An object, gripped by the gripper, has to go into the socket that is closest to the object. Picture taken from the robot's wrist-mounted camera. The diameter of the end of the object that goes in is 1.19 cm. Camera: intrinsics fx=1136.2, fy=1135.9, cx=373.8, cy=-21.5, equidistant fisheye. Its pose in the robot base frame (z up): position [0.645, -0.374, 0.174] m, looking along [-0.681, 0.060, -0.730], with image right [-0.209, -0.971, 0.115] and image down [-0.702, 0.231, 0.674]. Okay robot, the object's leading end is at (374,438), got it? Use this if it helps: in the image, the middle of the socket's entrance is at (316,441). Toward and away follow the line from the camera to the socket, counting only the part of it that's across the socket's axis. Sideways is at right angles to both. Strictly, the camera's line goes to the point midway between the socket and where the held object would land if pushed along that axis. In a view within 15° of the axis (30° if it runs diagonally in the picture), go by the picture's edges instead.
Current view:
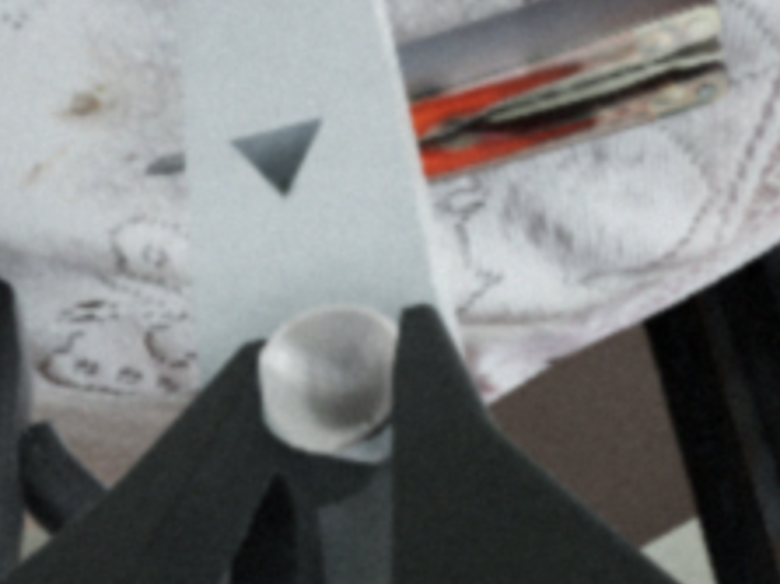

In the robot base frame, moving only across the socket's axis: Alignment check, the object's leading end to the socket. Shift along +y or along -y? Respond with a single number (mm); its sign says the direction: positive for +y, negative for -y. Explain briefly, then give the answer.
Move right ≈ -5.7 mm, along [0.00, -0.92, -0.39]
Move to the far side ≈ 3.7 mm, along [0.00, 0.39, -0.92]
y: -5.7 × -0.92 + 3.7 × 0.39 = 6.7 mm
So: +6.7
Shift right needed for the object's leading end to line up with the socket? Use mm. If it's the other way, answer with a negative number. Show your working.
Leading end at (374,438), socket at (316,441)
Gap along the axis ≈ 0.6 mm
Pushed straight in, it lands at (375,440)
Its miss has a component of 50.7 px right
Scale that way ≈ 8.93 px/mm
Offset = 50.7 / 8.93 = 5.7 mm
So: -5.7
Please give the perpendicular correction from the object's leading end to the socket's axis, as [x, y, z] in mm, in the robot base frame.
[0.0, 6.7, -1.3]
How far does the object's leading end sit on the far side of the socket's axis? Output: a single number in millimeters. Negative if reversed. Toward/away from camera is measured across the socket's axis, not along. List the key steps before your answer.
Leading end at (374,438), socket at (316,441)
Gap along the axis ≈ 0.6 mm
Pushed straight in, it lands at (375,440)
Its miss has a component of 29.7 px to the near side
Scale that way ≈ 7.94 px/mm
Offset = 29.7 / 7.94 = 3.7 mm
So: -3.7
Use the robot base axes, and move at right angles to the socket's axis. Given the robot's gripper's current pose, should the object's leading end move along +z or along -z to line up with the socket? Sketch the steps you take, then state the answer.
Move right ≈ -5.7 mm, along [0.00, -0.92, -0.39]
Move to the far side ≈ 3.7 mm, along [0.00, 0.39, -0.92]
z: -5.7 × -0.39 + 3.7 × -0.92 = -1.2 mm
So: -z
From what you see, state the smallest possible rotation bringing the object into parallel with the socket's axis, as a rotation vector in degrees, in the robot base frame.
[0, 3, 0]
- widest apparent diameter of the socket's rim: 143 px
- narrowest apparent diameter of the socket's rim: 126 px
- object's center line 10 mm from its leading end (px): (354,407)
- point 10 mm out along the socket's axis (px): (292,406)
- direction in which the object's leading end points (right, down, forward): [0.21, 0.67, 0.71]
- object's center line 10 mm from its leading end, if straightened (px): (354,402)
